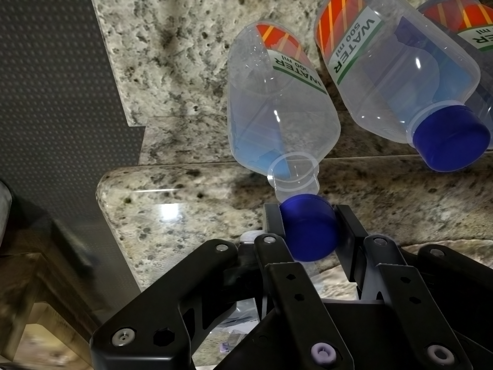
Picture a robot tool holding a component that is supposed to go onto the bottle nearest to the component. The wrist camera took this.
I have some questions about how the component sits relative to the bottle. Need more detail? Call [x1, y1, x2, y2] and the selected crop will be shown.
[230, 160, 350, 280]
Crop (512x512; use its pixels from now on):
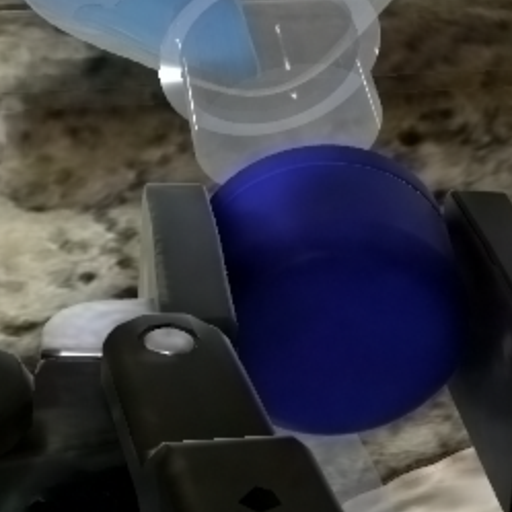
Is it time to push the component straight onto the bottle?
No. Tilt the component's tail end 17.8 deg to the far side, pivoting on its leading end. Then slide it straight on.
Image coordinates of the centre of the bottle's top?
(287, 132)
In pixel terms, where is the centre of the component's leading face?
(316, 249)
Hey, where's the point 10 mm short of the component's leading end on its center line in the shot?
(327, 300)
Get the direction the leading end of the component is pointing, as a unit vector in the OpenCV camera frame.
[0.02, -0.50, 0.86]
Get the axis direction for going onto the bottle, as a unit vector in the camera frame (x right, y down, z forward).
[-0.09, -0.73, 0.68]
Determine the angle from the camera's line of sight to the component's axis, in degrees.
36.8
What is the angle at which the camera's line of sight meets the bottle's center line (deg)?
49.8
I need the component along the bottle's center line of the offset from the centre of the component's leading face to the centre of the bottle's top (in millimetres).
19.3
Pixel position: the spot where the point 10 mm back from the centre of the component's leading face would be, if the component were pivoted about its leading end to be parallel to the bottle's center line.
(334, 317)
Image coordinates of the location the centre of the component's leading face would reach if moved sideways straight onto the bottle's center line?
(317, 249)
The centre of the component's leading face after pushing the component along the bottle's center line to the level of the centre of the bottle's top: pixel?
(286, 132)
